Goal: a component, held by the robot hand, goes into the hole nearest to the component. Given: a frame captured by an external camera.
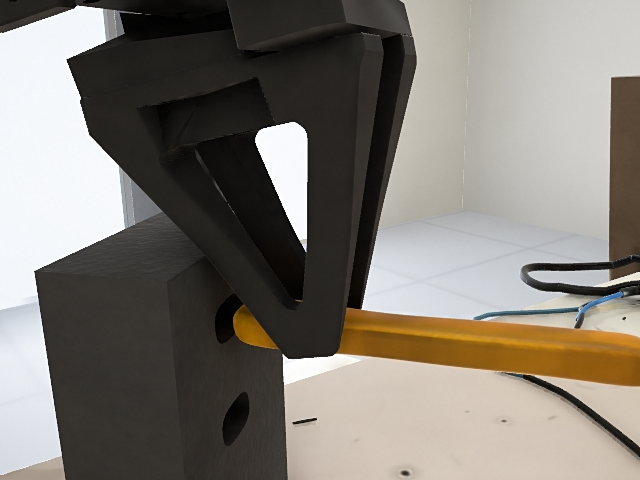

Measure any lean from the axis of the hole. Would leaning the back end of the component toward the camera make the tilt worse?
Yes
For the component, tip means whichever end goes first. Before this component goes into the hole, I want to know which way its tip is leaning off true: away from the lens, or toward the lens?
Away from the lens
